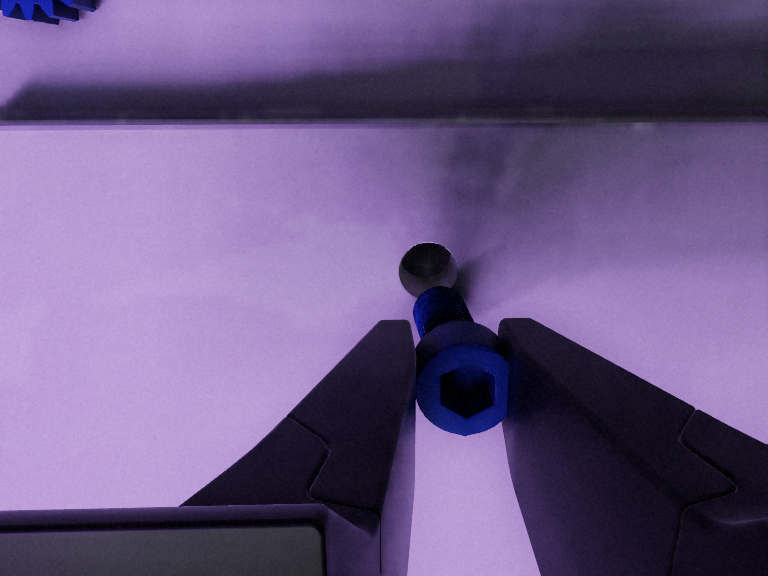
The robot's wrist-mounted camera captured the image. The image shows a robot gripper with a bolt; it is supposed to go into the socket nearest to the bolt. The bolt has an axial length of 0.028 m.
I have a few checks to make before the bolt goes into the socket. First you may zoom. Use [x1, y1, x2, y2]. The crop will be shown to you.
[320, 190, 540, 410]
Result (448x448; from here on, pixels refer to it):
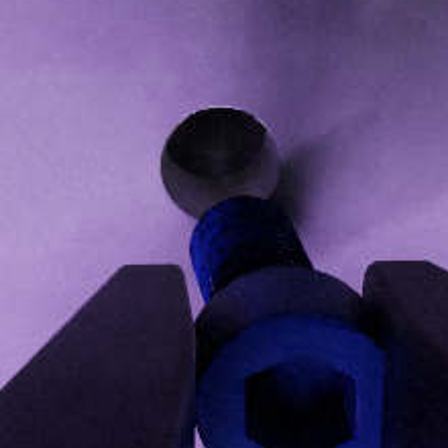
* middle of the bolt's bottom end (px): (242, 243)
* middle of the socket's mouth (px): (220, 165)
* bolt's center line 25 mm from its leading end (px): (275, 387)
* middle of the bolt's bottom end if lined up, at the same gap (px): (220, 169)
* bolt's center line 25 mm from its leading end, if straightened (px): (264, 354)
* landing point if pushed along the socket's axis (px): (241, 239)

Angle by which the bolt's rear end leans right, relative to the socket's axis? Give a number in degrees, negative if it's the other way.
+2

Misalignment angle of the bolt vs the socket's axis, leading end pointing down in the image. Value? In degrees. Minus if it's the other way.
-5

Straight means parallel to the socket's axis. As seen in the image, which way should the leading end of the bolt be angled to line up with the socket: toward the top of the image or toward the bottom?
bottom

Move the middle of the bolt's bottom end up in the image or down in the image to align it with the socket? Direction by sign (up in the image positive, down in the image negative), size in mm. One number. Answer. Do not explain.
+5.9

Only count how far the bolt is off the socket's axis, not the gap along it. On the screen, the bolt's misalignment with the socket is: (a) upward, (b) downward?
(b) downward
